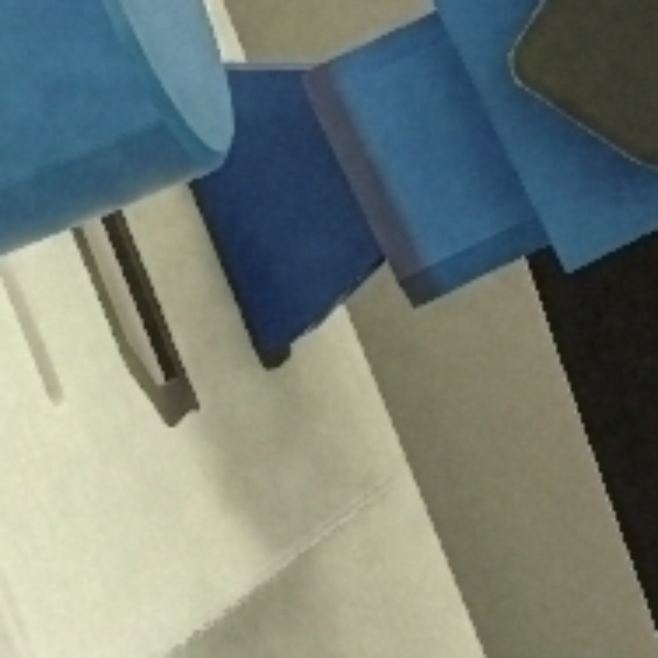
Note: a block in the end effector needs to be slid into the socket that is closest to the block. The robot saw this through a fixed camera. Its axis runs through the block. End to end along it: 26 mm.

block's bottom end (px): (359, 191)
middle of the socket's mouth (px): (111, 254)
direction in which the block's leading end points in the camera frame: [-0.88, 0.44, 0.16]
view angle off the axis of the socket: 77°
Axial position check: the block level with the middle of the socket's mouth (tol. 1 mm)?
no
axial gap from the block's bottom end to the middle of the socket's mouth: 17 mm
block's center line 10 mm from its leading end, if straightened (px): (500, 135)
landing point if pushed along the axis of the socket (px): (122, 285)
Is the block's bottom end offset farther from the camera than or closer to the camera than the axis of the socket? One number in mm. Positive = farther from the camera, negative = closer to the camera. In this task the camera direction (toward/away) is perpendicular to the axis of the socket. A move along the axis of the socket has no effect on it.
0
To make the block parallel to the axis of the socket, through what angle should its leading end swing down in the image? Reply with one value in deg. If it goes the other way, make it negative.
-4
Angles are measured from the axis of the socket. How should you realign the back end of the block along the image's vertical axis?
Tilt it down
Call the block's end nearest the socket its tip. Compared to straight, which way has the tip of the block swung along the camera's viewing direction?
Toward the camera
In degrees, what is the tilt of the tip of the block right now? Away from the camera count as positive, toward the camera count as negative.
-5°
